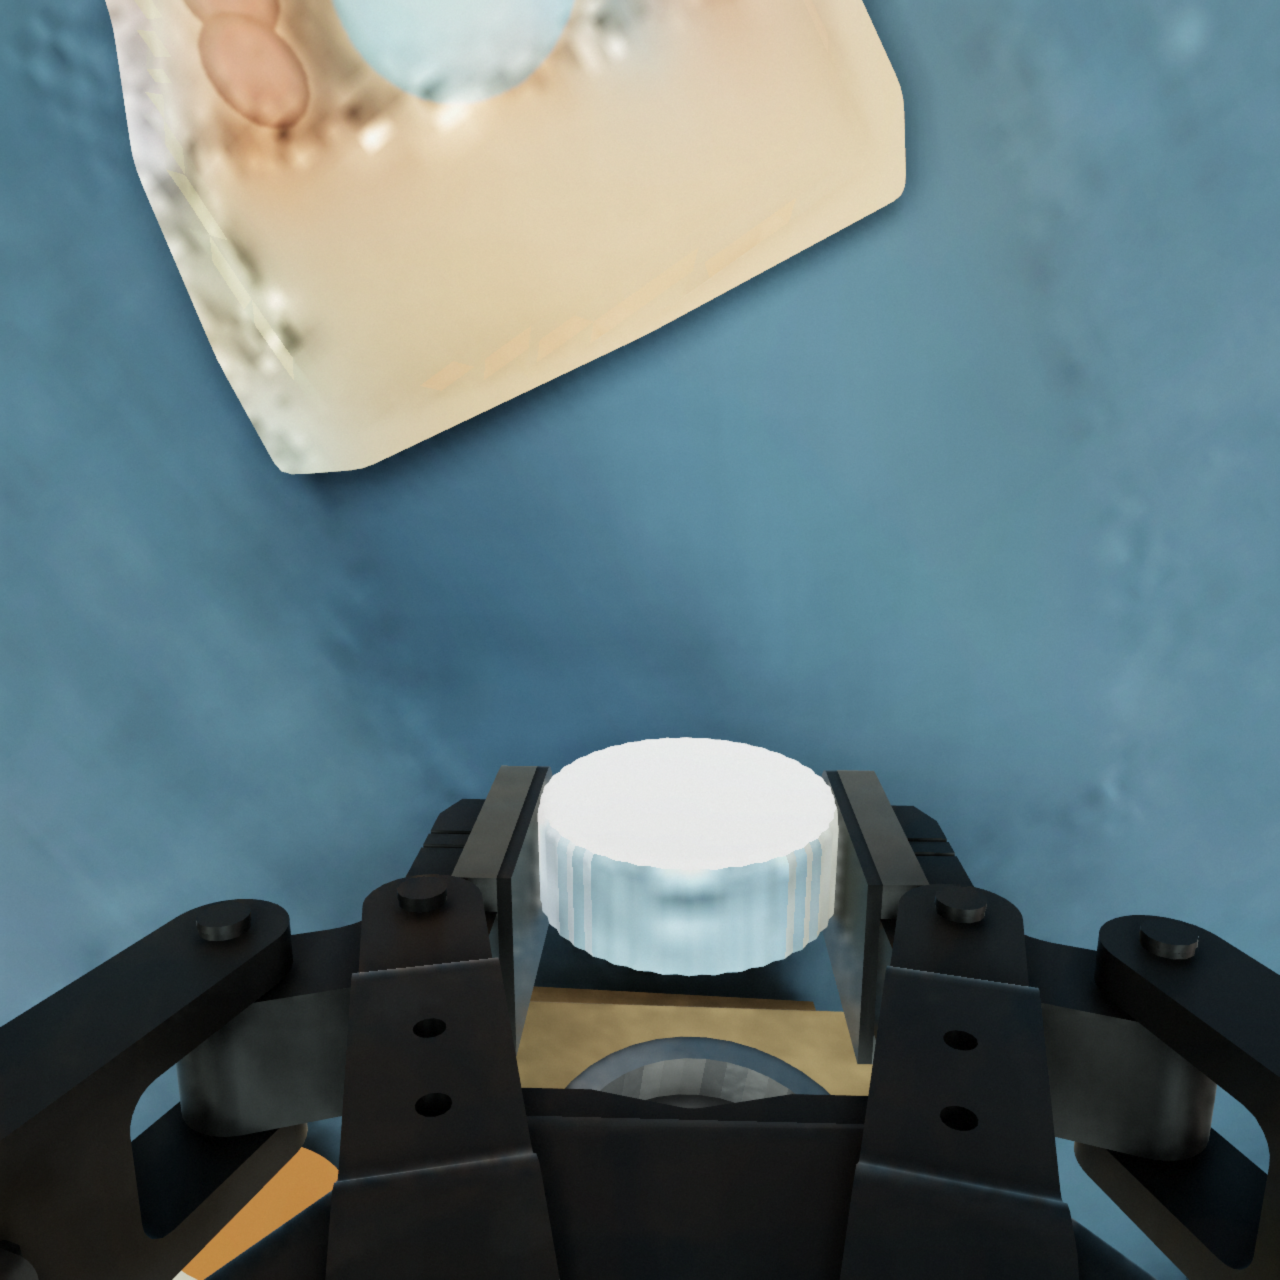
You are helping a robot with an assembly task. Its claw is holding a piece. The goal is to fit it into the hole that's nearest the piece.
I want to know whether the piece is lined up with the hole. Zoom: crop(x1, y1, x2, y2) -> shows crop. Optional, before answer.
crop(380, 520, 1140, 1280)
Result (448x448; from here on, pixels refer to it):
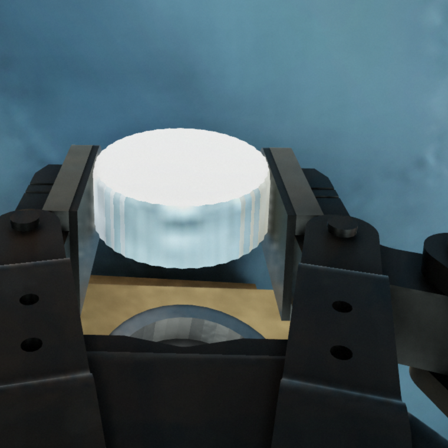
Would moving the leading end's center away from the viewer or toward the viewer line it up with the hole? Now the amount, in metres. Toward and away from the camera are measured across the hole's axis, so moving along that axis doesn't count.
Toward, 0.0136 m
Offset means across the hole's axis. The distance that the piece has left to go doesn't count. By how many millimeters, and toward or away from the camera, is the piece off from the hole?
13.6 mm away from the camera.
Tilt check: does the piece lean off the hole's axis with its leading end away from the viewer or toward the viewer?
Toward
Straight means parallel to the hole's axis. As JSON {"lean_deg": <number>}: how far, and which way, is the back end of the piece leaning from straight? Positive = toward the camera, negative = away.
{"lean_deg": -11}
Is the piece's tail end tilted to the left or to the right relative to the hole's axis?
Left
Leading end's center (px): [180, 218]
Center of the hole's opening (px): [194, 392]
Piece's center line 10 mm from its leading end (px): [181, 178]
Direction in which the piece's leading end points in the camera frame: [0.00, 0.95, 0.31]
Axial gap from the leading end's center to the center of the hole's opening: 0.0400 m
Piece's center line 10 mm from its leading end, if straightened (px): [186, 183]
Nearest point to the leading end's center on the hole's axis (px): [221, 273]
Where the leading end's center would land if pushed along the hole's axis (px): [161, 334]
